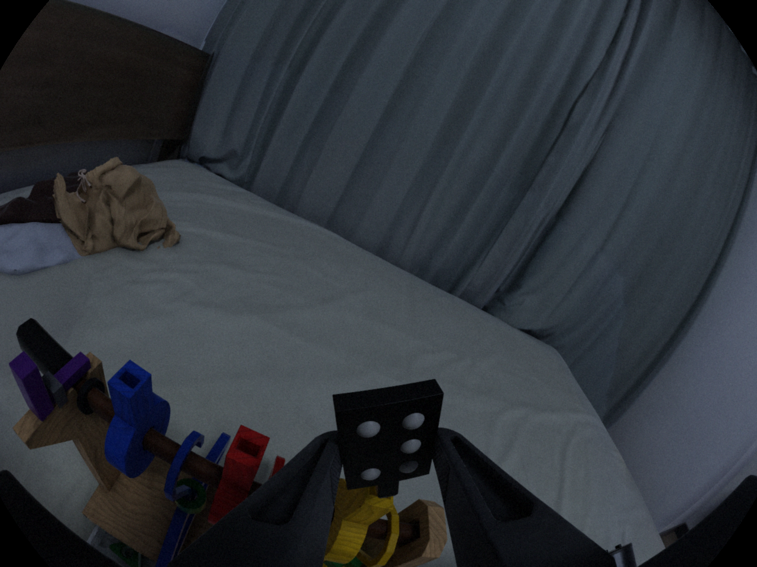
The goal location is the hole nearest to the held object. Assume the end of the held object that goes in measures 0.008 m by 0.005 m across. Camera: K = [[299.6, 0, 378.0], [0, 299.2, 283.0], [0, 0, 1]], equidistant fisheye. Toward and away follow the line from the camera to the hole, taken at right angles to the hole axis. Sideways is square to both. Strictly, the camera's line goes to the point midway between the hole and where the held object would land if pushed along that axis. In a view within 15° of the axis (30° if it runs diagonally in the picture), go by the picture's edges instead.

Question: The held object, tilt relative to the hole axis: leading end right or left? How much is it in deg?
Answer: 21° right

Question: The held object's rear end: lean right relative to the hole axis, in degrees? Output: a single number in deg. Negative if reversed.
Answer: -21

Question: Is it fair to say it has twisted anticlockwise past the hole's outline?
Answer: Yes

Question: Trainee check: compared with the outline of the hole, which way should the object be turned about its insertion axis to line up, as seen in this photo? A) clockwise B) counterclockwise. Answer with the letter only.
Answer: A

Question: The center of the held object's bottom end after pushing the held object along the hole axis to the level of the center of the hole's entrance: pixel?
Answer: (371, 506)

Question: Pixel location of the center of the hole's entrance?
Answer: (379, 489)

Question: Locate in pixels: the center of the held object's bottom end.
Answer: (386, 494)

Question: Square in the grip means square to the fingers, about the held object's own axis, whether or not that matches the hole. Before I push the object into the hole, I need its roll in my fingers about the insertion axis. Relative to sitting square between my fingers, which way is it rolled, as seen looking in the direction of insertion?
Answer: Counterclockwise

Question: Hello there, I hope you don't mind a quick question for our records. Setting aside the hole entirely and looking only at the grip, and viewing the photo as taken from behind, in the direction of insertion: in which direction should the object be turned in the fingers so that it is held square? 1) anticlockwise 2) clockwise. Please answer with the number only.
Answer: 2

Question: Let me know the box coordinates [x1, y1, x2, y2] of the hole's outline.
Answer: [369, 480, 389, 498]

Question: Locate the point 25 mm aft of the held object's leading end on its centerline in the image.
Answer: (387, 461)

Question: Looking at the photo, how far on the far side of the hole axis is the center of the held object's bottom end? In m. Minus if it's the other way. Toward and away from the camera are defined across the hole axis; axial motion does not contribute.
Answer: -0.010

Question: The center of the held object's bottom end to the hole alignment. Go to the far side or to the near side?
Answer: far side

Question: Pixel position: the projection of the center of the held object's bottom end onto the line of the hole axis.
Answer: (394, 477)

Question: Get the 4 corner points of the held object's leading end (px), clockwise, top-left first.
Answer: (376, 492), (394, 488), (396, 496), (379, 500)

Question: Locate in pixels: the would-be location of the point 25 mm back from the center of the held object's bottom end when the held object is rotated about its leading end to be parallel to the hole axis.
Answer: (420, 466)

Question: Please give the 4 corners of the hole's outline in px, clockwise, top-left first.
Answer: (370, 480), (389, 485), (389, 498), (369, 493)

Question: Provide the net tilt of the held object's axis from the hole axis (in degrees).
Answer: 27

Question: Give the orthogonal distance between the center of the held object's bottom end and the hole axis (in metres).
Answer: 0.010
